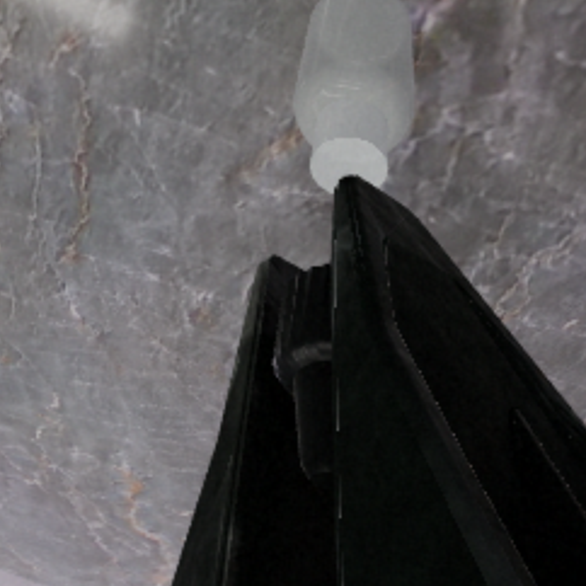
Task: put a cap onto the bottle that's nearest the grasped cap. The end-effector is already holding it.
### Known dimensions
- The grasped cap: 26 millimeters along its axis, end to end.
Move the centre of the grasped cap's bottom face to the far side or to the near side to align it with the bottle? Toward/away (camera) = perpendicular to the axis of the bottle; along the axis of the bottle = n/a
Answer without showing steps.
near side

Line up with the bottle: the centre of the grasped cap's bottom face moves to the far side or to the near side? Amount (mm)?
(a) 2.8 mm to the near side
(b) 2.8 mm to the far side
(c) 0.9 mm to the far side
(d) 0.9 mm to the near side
a

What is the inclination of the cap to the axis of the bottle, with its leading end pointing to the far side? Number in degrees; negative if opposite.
+0.4

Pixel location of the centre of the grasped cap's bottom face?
(340, 302)

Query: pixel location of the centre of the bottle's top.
(348, 168)

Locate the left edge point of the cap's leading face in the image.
(281, 298)

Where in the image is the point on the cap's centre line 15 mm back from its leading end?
(334, 400)

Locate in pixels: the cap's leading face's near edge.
(343, 262)

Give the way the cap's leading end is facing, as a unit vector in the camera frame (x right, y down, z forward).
[0.00, -0.66, 0.75]

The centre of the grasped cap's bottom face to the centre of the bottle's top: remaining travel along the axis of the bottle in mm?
23.5 mm

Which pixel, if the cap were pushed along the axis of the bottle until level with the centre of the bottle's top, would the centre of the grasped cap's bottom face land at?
(349, 182)

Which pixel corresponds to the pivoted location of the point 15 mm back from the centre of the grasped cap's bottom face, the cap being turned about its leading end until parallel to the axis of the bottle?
(334, 401)

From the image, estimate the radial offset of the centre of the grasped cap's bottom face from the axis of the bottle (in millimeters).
2.8
